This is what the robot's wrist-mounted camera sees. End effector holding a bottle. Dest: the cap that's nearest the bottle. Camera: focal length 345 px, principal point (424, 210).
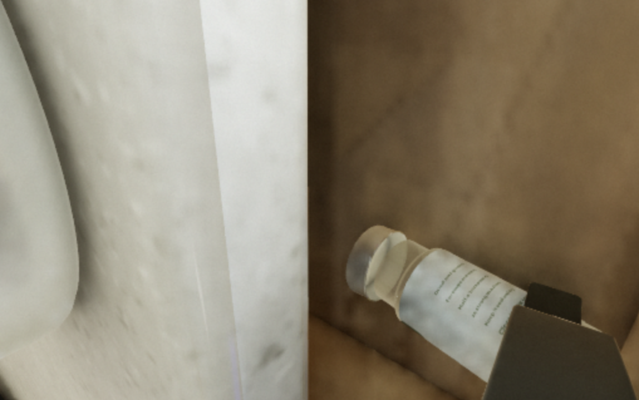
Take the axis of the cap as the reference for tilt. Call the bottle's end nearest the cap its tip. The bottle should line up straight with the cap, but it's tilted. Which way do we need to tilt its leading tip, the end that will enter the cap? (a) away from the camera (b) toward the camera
b
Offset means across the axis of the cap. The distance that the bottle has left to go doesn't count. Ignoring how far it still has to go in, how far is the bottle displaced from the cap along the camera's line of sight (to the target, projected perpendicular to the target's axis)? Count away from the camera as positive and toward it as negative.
+5.3 mm
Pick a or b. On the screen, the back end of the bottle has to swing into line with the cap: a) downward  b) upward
b
